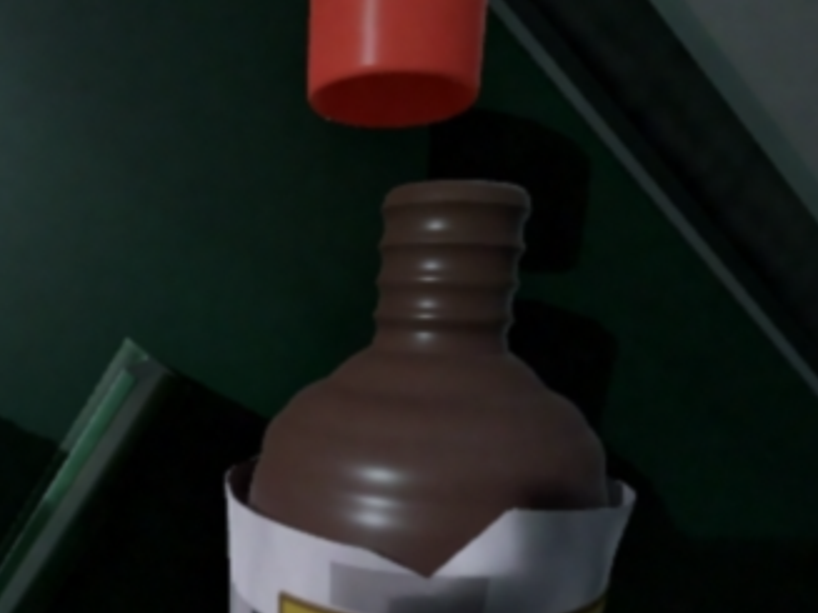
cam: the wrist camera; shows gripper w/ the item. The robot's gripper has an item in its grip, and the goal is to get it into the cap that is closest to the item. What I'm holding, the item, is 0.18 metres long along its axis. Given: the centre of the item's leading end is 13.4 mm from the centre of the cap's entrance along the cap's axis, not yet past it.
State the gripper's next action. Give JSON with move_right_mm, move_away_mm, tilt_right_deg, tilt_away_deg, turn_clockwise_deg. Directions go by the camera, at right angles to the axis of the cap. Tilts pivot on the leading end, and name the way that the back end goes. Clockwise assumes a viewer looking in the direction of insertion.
{"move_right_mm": -11.6, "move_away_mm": 3.8, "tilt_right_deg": 1, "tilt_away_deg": -2, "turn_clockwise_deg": 0}
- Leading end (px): (456, 192)
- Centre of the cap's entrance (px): (391, 102)
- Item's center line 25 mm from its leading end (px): (437, 355)
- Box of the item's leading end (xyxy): [385, 178, 531, 203]
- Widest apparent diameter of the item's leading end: 146 px
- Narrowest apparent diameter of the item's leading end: 24 px
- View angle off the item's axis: 82°
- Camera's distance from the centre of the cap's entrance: 13.3 cm
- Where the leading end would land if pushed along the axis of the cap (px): (466, 90)
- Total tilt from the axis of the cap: 2°
